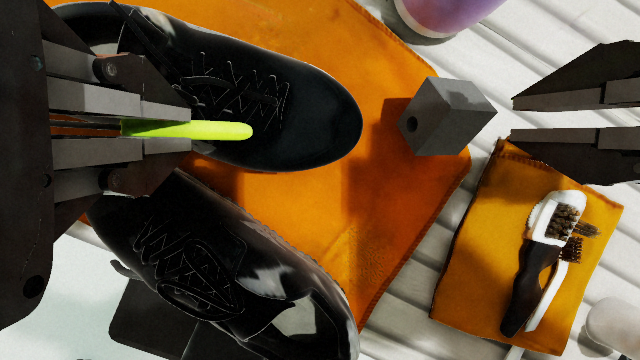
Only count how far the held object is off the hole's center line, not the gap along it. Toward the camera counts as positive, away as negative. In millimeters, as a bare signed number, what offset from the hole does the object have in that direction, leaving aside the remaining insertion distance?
7.3

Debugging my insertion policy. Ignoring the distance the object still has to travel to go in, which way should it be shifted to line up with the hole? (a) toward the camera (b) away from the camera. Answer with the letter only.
b

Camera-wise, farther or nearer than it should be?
Nearer

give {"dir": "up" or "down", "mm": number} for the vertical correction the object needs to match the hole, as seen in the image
{"dir": "up", "mm": 7.7}

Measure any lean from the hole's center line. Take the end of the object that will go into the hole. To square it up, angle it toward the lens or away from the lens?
Toward the lens
